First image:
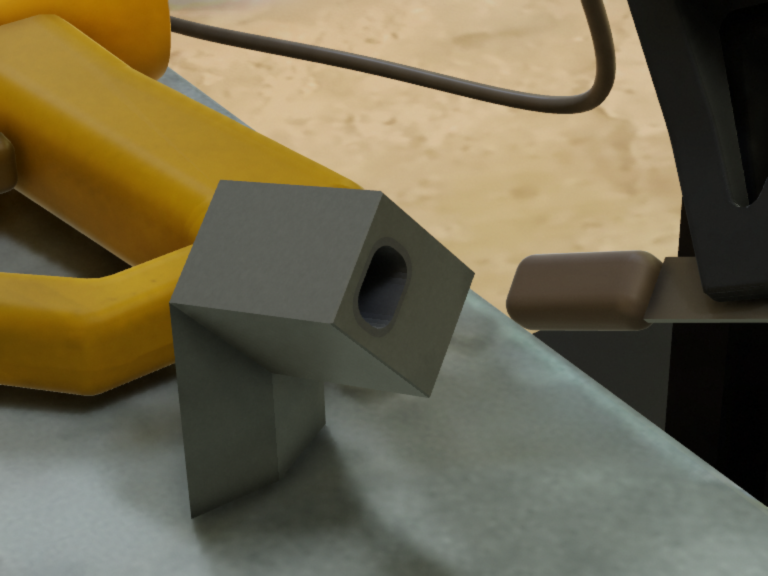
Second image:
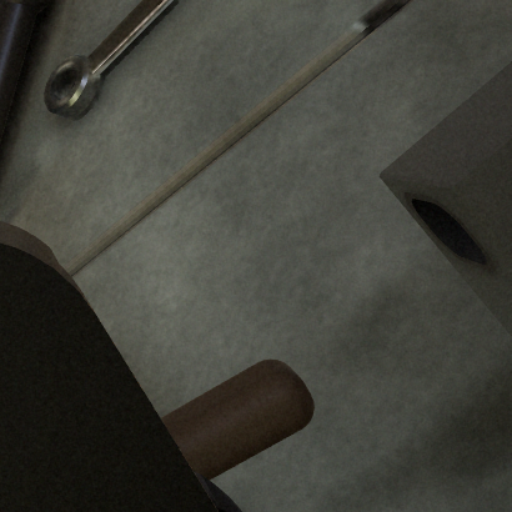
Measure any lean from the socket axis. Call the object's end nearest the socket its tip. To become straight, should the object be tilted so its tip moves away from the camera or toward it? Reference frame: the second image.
It should be tilted so its tip moves toward the camera.
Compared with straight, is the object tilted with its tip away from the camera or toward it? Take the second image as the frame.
It's tilted with its tip away from the camera.
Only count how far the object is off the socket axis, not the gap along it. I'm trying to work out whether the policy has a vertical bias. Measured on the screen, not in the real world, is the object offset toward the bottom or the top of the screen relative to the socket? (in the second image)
Bottom
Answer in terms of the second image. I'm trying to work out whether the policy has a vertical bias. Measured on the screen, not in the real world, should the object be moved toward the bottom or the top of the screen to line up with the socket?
Top
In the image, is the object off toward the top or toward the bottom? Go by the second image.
Bottom
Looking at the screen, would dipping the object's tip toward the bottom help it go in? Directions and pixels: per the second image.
No
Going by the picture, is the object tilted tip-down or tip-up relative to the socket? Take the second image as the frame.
tip-down
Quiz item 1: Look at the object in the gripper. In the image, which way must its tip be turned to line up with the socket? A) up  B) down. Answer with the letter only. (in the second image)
A
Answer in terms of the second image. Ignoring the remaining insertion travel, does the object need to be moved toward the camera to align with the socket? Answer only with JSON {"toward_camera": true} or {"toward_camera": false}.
{"toward_camera": false}
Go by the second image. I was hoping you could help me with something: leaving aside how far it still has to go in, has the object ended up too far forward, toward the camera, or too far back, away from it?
forward
